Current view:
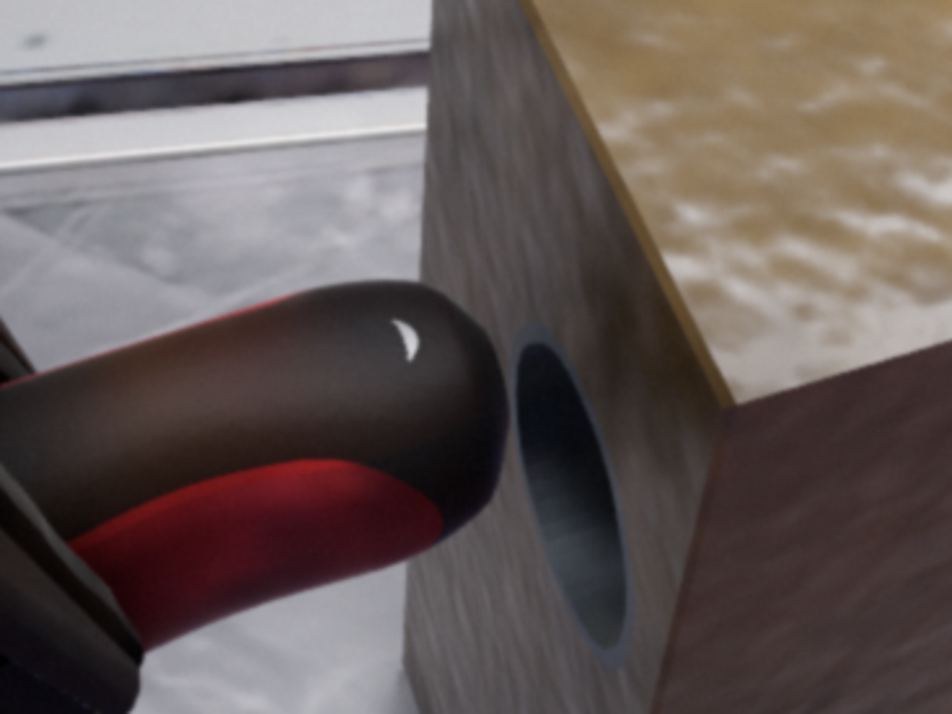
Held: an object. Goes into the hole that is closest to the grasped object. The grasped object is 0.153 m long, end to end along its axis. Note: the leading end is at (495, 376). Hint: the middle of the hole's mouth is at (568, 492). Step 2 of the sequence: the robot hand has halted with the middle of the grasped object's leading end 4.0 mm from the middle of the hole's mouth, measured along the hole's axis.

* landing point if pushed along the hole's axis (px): (548, 361)
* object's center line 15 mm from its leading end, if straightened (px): (282, 435)
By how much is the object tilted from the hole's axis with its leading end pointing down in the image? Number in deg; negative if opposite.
-3
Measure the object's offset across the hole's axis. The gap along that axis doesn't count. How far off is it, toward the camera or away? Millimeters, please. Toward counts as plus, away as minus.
+4.0 mm
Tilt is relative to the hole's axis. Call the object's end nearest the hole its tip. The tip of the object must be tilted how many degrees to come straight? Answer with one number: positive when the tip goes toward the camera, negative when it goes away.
-5°
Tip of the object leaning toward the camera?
Yes
